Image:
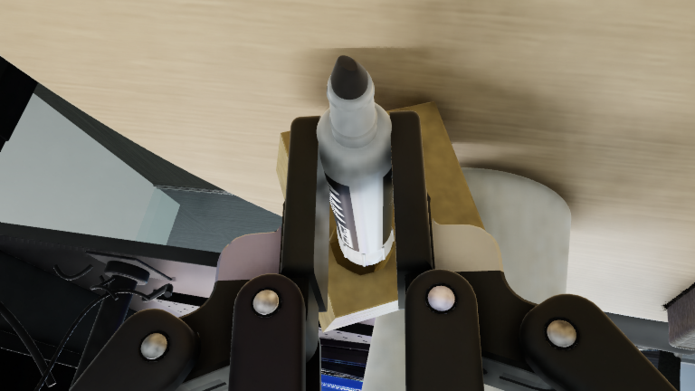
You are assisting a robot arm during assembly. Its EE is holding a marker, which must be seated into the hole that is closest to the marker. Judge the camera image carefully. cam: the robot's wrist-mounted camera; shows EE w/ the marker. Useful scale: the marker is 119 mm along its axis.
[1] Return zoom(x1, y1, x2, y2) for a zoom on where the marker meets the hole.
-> zoom(250, 130, 450, 330)
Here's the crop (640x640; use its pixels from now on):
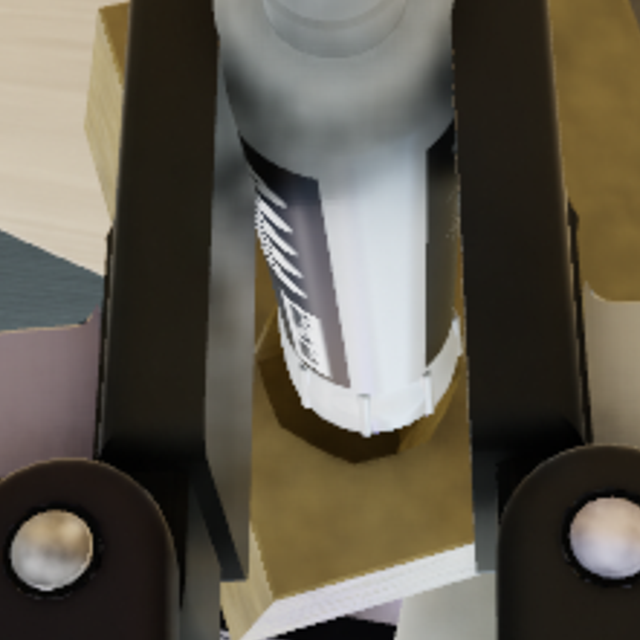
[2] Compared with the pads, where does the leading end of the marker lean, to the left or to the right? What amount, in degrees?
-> left, 2°
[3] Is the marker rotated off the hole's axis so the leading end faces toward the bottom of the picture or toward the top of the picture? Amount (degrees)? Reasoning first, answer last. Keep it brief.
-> Leading end at x=371, y=348
50 mm back along its center line: x=358, y=205
If it were straight, that would be at x=480, y=185
The difference has a component of 22.6 px toward the bottom of the picture
At about 10.91 px/mm, that's 22.6 / 10.91 = 2.1 mm
Its back end leans asin(2.1 / 50) = 2° that way, so its leading end points toward the top of the picture
Final answer: up, 2°
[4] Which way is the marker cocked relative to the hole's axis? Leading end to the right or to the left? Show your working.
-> Leading end at x=371, y=348
50 mm back along its center line: x=358, y=205
If it were straight, that would be at x=480, y=185
The difference has a component of 120.5 px to the left
At about 11.47 px/mm, that's 120.5 / 11.47 = 10.5 mm
Its back end leans asin(10.5 / 50) = 12° that way, so its leading end points to the right
Final answer: right
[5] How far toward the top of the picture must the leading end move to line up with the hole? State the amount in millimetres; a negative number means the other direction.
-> +0.5
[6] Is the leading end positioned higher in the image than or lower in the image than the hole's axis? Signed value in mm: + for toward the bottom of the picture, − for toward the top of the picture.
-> +0.5
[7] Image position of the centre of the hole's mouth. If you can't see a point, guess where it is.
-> x=358, y=361
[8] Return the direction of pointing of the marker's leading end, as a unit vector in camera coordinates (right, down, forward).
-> [0.05, 0.32, 0.95]
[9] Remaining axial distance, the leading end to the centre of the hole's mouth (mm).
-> 6.6 mm
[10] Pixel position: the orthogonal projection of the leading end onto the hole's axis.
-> x=369, y=344
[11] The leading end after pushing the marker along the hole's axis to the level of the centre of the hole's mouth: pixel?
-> x=360, y=365
